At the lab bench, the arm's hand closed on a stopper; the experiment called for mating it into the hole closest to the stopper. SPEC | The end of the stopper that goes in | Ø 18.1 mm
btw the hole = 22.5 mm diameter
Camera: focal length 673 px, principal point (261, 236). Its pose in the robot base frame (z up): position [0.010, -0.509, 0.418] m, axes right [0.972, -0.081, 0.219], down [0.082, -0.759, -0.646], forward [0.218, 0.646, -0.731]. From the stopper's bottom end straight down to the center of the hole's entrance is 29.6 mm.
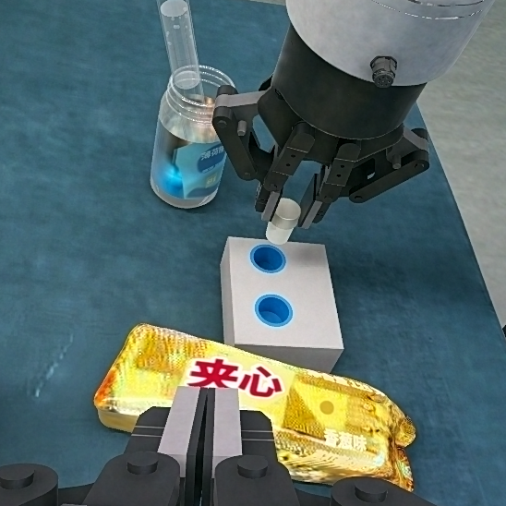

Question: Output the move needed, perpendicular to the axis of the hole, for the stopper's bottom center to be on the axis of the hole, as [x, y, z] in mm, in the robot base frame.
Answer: [0.7, 3.2, 0.0]

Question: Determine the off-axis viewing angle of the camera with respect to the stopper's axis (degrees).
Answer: 44

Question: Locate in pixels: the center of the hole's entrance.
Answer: (268, 258)

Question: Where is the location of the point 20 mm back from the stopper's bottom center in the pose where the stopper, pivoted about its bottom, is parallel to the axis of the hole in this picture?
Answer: (283, 218)

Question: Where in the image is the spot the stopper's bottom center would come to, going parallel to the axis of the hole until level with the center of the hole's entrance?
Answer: (267, 261)

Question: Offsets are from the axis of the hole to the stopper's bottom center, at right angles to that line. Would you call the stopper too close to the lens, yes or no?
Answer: Yes

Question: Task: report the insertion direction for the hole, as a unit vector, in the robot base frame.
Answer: [0.00, 0.00, -1.00]

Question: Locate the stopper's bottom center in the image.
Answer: (276, 236)

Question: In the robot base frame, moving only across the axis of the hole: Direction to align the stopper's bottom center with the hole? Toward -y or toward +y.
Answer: +y

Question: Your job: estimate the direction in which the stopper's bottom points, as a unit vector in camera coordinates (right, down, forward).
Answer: [-0.22, 0.65, 0.73]

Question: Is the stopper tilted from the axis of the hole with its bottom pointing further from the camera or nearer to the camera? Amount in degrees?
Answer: 0°
